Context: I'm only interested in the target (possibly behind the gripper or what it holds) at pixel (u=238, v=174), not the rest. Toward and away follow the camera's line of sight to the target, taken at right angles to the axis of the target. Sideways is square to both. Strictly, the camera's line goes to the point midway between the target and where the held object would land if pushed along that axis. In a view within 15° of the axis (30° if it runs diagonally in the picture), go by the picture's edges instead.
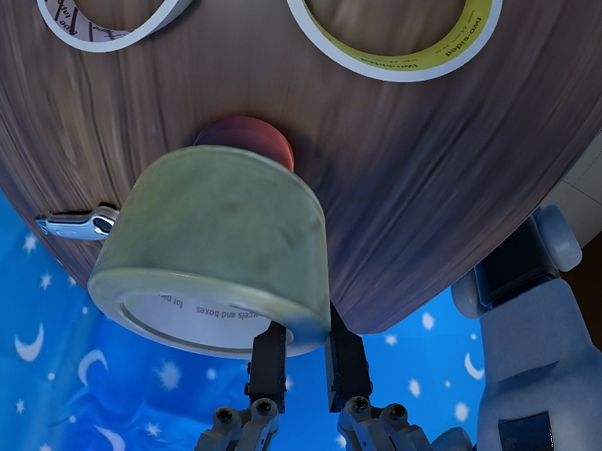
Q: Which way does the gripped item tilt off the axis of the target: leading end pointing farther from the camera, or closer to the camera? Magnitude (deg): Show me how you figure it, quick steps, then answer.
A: Leading end at x=225, y=226
50 mm back along its center line: x=209, y=305
If it were straight, that would be at x=208, y=306
The difference has a component of 1.0 px closer to the camera
At about 0.64 px/mm, that's 1.0 / 0.64 = 1.6 mm
Its rear end leans asin(1.6 / 50) = 2° that way, so its leading end points farther from the camera
So: farther, 2°
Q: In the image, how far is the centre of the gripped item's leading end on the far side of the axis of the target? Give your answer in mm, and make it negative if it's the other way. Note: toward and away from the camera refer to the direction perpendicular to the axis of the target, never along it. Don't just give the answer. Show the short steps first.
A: Leading end at x=225, y=226, target at x=238, y=174
Gap along the axis ≈ 32.4 mm
Pushed straight on, it lands at x=235, y=188
Its miss has a component of 13.6 px farther from the camera
Scale that way ≈ 1.1 px/mm
Offset = 13.6 / 1.1 = 12.4 mm
So: 12.4
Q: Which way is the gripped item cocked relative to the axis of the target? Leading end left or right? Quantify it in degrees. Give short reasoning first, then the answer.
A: Leading end at x=225, y=226
50 mm back along its center line: x=209, y=305
If it were straight, that would be at x=208, y=306
The difference has a component of 0.7 px right
At about 2.02 px/mm, that's 0.7 / 2.02 = 0.3 mm
Its rear end leans asin(0.3 / 50) = 0° that way
So: 0°
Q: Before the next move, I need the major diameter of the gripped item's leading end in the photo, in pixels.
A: 194 px
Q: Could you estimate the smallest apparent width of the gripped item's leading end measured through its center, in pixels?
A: 127 px
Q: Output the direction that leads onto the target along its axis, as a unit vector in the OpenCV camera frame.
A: [0.02, -0.79, 0.62]
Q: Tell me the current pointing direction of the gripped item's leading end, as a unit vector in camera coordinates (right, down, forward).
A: [0.01, -0.77, 0.64]
